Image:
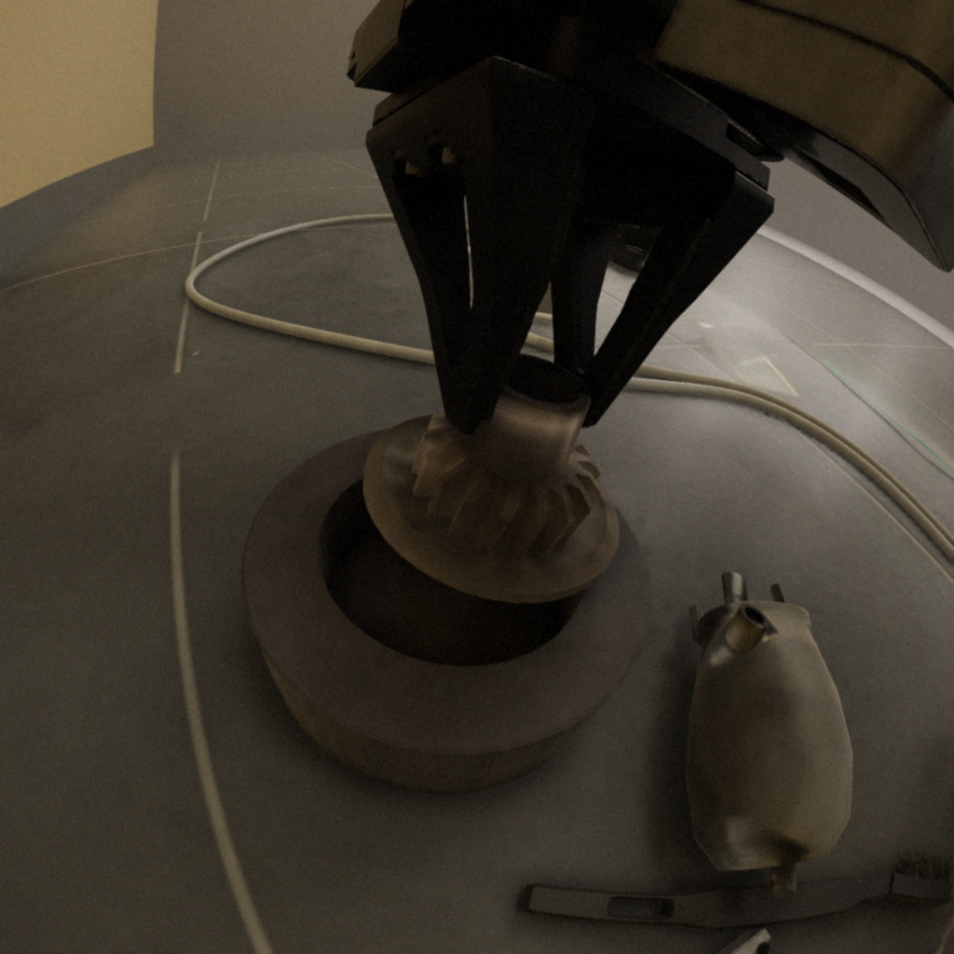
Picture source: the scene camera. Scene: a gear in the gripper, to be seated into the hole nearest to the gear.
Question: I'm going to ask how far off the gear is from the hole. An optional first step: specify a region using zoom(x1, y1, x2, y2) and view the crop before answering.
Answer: zoom(200, 230, 690, 720)
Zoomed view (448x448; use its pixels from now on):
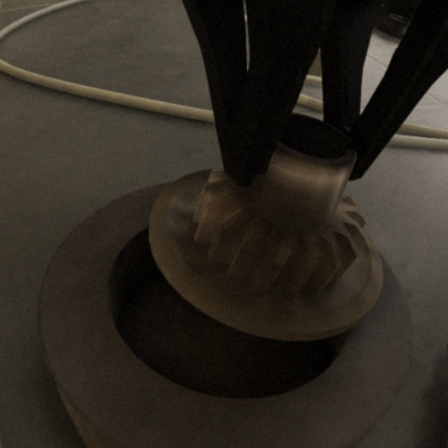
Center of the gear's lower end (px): (266, 248)
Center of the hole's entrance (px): (230, 288)
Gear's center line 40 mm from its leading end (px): (300, 148)
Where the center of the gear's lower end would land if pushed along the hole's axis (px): (261, 268)
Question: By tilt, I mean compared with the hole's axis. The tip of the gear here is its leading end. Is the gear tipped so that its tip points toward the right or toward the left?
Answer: Its tip points toward the left.
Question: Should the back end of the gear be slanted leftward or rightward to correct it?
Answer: It should be slanted leftward.
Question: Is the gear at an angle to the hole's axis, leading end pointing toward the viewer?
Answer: Yes
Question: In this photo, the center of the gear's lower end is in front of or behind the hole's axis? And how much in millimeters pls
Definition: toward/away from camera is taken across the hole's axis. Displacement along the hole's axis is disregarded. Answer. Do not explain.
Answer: Behind, 12.3 mm
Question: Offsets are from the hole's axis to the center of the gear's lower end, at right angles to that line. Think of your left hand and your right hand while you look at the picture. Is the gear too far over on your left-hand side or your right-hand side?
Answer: It's too far over on the right-hand side.
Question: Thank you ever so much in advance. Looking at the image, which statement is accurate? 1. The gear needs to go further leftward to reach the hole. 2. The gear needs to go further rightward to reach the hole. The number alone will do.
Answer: 1
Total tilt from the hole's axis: 6°
